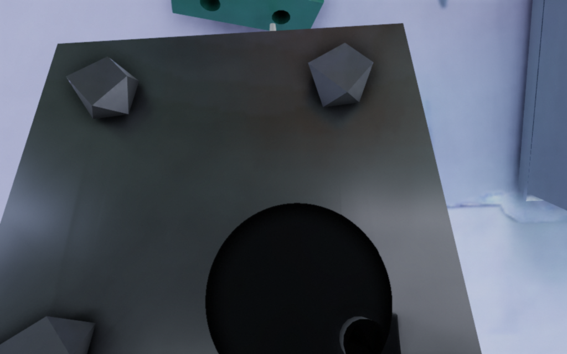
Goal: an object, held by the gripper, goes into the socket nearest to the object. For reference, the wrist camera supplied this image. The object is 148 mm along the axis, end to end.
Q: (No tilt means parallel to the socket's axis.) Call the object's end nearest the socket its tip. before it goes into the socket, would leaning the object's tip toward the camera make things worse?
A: yes
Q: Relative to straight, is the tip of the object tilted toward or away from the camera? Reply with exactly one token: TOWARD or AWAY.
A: TOWARD
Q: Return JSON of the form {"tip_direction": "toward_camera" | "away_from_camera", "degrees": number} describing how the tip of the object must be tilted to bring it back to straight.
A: {"tip_direction": "away_from_camera", "degrees": 13}
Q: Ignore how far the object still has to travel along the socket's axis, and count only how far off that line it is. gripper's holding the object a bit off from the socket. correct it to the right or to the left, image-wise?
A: to the right
